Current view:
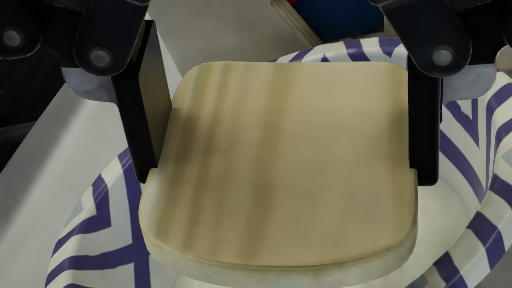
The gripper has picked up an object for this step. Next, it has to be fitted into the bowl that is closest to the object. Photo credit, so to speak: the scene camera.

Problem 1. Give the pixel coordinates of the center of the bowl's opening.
(273, 187)
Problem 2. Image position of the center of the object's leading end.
(286, 179)
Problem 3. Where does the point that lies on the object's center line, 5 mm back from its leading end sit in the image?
(284, 165)
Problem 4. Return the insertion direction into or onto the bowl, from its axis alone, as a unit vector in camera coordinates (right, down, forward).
[0.40, 0.76, 0.52]
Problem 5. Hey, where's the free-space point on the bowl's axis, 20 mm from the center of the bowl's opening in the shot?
(245, 134)
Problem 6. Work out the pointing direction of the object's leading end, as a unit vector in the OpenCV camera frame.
[0.10, 0.71, 0.70]
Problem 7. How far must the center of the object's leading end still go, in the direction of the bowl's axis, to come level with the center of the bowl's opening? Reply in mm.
23.3 mm
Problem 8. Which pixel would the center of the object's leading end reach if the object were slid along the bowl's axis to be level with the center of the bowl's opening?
(320, 246)
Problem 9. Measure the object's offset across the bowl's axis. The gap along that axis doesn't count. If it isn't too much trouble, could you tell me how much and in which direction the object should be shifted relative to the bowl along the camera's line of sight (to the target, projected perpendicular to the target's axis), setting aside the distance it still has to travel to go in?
34.5 mm away from the camera
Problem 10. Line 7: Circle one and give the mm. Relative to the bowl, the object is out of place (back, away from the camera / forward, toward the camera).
Forward, toward the camera, 34.5 mm
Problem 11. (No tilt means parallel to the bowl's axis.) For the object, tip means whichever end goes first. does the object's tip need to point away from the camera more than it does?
no
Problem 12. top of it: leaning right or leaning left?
right
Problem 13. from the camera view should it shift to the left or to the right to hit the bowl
to the left
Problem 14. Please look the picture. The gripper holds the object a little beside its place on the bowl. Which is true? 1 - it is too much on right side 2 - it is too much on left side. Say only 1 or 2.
1
